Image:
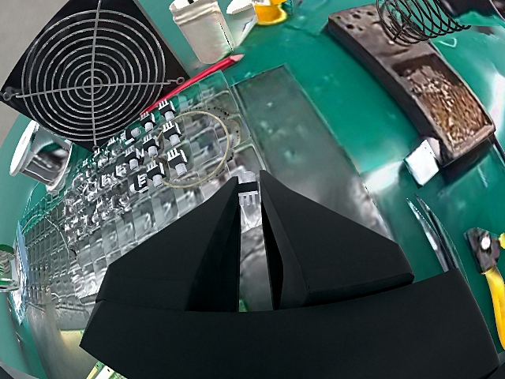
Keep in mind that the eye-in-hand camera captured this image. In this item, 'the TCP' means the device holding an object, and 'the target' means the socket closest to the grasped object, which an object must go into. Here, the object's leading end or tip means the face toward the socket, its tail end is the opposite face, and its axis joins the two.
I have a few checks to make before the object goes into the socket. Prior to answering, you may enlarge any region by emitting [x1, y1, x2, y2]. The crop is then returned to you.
[210, 140, 310, 240]
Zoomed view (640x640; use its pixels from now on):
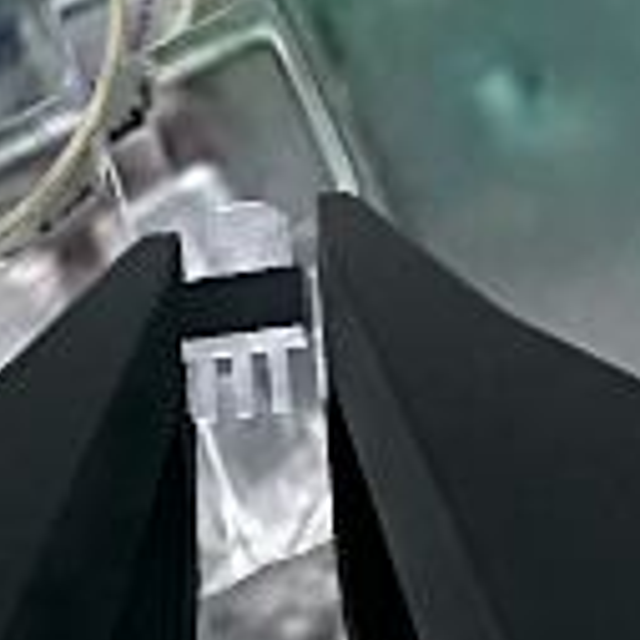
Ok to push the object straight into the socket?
Yes. It's lined up and straight, so guide it straight in.
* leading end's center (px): (269, 340)
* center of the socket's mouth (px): (313, 383)
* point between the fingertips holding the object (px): (251, 289)
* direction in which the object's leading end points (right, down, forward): [0.24, 0.29, 0.93]
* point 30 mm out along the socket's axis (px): (210, 280)
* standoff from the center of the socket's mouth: 10.5 mm
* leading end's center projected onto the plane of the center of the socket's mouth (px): (300, 371)
